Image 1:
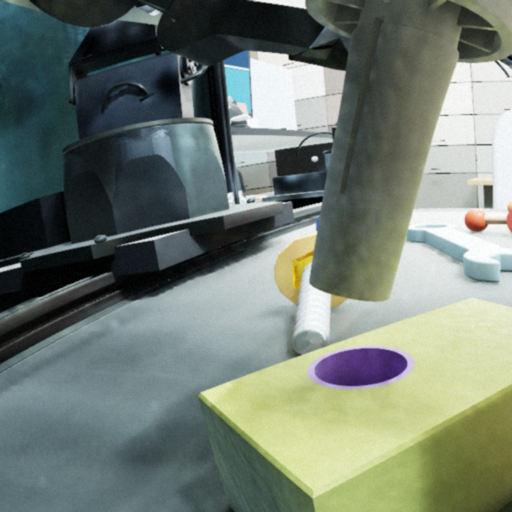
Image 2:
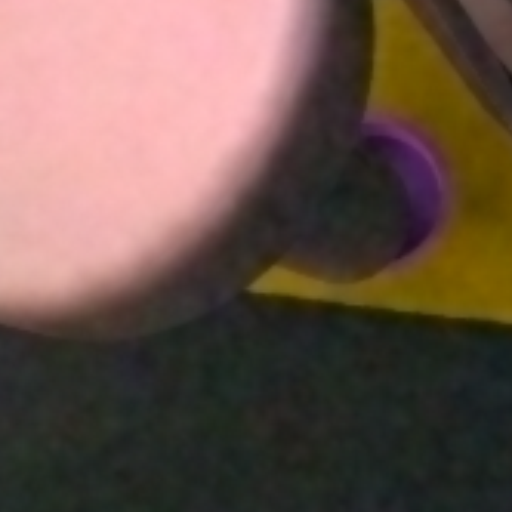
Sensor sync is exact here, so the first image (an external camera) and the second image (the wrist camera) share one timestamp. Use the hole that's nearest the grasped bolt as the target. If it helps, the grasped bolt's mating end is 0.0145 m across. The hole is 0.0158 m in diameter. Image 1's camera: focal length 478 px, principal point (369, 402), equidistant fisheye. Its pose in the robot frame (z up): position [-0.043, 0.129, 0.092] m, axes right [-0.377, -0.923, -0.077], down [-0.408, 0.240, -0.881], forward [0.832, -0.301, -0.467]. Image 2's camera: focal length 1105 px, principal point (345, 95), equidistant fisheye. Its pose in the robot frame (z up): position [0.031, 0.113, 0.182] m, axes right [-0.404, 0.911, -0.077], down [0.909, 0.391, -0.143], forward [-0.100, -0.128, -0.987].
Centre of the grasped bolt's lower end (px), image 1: (349, 290)
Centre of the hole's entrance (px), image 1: (360, 365)
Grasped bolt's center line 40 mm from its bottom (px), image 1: (401, 57)
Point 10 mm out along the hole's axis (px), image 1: (355, 308)
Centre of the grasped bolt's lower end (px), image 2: (345, 217)
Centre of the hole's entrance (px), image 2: (370, 193)
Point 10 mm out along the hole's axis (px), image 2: (364, 187)
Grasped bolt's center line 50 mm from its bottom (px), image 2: (81, 46)
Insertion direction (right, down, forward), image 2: [0.08, 0.14, 0.99]
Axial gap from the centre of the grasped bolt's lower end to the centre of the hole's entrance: 0.0123 m
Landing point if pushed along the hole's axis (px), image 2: (354, 220)
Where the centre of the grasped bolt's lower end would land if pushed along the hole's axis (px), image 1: (355, 358)

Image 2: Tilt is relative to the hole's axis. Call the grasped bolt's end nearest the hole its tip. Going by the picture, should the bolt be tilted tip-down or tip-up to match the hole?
tip-up

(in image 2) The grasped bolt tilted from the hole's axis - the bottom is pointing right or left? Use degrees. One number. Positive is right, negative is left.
14

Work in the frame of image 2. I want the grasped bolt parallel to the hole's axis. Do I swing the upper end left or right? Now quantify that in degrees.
Right, 14°

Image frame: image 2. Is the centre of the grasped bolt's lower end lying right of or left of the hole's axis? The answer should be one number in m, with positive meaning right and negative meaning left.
-0.0018

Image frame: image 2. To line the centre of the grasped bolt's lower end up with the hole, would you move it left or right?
Right

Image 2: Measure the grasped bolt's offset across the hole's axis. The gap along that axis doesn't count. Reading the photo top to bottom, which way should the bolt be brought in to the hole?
Toward the top
